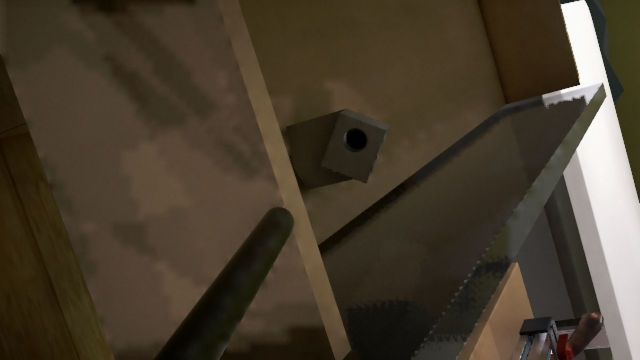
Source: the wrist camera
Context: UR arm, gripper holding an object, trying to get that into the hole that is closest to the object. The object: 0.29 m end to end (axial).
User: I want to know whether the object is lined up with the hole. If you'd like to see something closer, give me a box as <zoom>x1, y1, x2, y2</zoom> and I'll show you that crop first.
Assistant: <zoom>210, 100, 380, 270</zoom>
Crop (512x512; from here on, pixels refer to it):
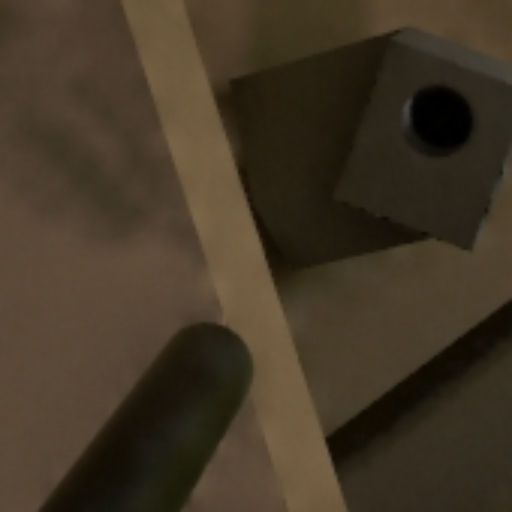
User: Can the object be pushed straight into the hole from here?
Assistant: Not yet. Tilt the object's rear end 2.9 degrees to the left, pivoting on its leading end. Shift the object 1.8 mm to the right and 2.6 mm toward the top of the picture. Then push it straight in.
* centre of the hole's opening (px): [436, 121]
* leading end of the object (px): [207, 368]
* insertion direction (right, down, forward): [0.17, -0.19, 0.97]
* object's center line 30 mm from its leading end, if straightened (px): [127, 453]
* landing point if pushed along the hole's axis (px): [426, 134]
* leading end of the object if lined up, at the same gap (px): [224, 345]
